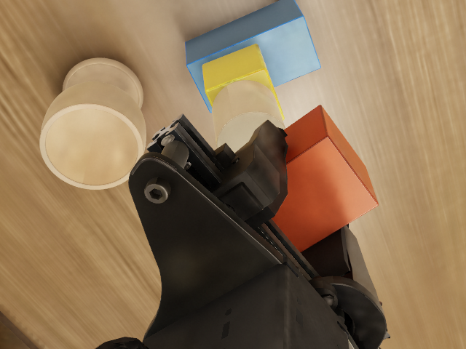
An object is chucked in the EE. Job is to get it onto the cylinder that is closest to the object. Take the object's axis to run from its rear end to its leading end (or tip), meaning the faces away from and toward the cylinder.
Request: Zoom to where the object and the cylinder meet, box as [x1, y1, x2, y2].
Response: [170, 70, 410, 310]
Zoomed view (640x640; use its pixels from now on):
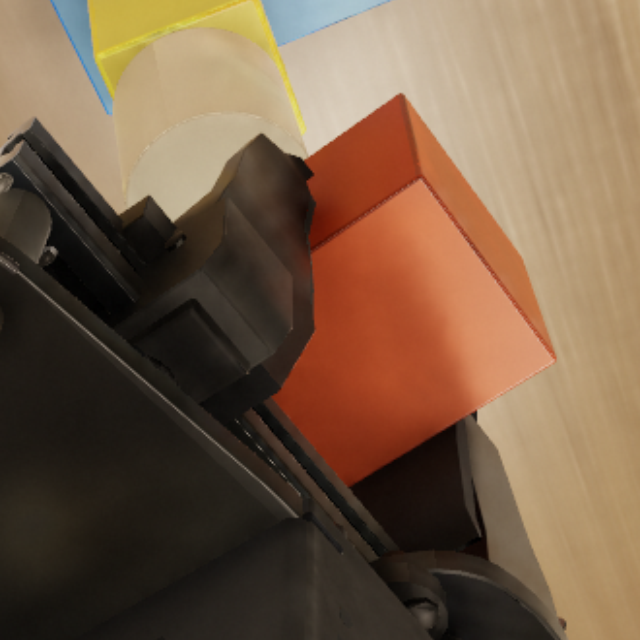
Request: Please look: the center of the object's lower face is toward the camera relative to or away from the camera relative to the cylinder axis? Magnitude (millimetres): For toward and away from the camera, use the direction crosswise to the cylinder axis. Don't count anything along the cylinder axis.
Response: 0.3 mm toward
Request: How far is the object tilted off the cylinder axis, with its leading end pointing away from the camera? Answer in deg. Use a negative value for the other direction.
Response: +12
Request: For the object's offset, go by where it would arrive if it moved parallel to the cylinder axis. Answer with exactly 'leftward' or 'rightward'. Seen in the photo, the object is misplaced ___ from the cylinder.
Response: rightward
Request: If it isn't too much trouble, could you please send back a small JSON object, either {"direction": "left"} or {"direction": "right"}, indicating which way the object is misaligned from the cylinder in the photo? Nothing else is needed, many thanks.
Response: {"direction": "right"}
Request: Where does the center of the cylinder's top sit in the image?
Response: [220, 197]
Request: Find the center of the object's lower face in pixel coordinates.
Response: [281, 298]
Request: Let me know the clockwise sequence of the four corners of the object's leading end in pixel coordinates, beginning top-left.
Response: [46, 337], [401, 90], [526, 257], [175, 480]
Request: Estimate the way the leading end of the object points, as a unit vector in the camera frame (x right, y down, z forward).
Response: [0.06, -0.42, 0.90]
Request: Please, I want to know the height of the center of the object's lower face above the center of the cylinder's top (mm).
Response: 29.7
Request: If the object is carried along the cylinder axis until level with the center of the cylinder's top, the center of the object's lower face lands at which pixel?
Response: [251, 187]
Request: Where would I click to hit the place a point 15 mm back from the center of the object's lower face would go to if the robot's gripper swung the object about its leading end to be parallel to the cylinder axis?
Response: [299, 365]
